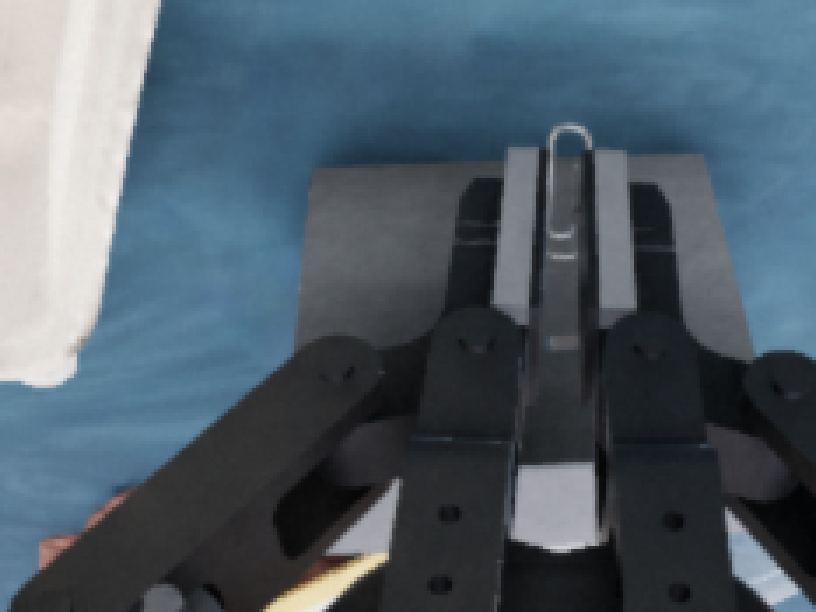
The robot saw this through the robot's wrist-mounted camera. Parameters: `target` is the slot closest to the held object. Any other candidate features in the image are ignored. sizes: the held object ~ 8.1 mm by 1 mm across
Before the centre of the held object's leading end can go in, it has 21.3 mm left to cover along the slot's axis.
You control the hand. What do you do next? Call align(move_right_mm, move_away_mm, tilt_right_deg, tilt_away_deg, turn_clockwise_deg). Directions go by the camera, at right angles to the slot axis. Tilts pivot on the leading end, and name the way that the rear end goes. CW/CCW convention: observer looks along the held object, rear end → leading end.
align(3.9, -1.9, 0, -3, -7)
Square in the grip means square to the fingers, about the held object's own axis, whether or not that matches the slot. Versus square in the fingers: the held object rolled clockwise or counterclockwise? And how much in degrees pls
clockwise, 1 deg
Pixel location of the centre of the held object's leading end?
(560, 258)
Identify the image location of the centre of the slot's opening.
(576, 342)
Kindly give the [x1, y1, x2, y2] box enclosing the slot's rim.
[548, 333, 604, 350]
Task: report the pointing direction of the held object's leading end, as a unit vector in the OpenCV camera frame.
[0.00, 0.72, 0.69]
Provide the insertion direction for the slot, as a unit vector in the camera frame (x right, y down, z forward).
[0.00, 0.69, 0.73]
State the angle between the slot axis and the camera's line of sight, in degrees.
38 deg
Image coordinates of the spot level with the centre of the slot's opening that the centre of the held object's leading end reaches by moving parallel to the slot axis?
(556, 333)
